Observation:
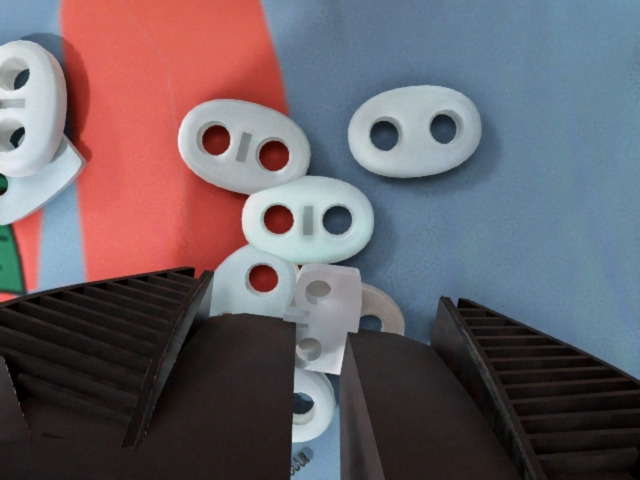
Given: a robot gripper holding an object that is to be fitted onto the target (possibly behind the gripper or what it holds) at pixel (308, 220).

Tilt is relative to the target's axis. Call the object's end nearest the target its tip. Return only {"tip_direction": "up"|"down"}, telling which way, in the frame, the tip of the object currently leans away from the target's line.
{"tip_direction": "up"}

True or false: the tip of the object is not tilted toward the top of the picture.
False

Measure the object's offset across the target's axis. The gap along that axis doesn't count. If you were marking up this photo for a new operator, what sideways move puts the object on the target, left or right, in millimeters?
Left, 2 mm

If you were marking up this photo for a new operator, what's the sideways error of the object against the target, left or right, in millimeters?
Right, 2 mm

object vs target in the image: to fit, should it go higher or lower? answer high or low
high

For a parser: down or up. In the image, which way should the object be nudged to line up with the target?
up
